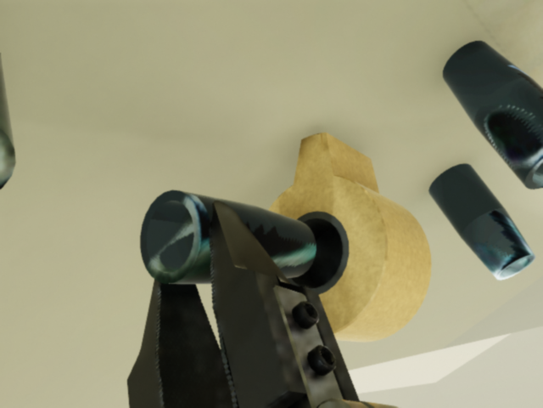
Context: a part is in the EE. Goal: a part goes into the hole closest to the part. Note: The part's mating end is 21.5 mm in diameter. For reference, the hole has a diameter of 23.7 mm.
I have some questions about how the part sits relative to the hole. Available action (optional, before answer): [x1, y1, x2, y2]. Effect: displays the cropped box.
[30, 108, 330, 408]
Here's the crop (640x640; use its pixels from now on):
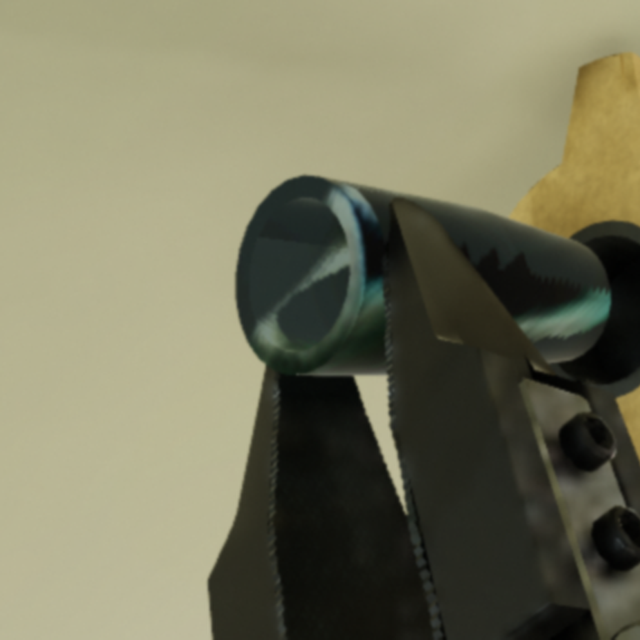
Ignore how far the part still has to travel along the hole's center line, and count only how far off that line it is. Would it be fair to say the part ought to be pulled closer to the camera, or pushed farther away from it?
pulled
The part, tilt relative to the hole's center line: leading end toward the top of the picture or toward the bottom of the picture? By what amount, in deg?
up, 6°
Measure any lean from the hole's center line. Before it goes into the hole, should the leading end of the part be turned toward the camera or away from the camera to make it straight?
toward
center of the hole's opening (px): [602, 309]
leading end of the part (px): [560, 299]
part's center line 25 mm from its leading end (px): [450, 289]
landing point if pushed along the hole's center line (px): [590, 308]
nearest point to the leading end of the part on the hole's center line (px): [572, 300]
